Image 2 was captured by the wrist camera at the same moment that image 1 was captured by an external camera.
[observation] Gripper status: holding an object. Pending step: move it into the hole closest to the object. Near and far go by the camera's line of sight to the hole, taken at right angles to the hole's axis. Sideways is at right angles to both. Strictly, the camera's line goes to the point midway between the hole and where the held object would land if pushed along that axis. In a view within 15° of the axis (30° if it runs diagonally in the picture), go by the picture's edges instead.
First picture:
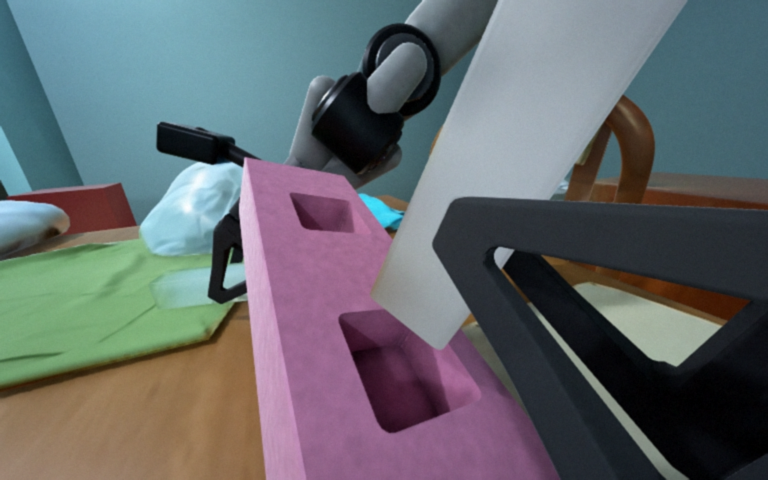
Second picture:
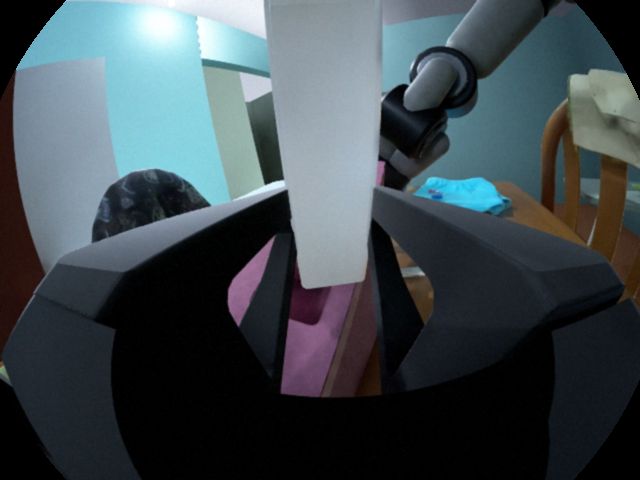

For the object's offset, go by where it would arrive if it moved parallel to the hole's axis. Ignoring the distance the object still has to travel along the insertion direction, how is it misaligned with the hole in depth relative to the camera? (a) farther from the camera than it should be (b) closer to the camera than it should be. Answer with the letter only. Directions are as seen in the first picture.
a
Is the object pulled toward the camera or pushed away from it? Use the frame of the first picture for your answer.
pushed
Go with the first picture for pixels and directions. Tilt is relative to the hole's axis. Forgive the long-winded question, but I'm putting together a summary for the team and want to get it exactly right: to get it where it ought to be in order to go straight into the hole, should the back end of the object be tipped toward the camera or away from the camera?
Toward
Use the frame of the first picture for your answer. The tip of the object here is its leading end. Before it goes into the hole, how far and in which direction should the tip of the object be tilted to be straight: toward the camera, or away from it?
1.6° away from the camera
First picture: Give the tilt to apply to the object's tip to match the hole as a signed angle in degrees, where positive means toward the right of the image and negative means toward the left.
-1.7°
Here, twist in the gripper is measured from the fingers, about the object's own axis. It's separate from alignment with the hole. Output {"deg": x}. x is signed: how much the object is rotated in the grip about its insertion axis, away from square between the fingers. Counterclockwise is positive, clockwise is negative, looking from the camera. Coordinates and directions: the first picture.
{"deg": 10.8}
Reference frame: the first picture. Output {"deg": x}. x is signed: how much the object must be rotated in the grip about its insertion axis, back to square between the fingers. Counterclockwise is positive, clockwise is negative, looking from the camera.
{"deg": -10.8}
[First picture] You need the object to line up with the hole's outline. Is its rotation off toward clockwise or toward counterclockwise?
It's off toward counterclockwise.
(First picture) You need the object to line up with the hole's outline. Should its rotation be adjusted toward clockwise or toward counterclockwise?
It should be adjusted toward clockwise.
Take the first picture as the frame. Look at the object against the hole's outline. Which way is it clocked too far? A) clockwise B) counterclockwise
B
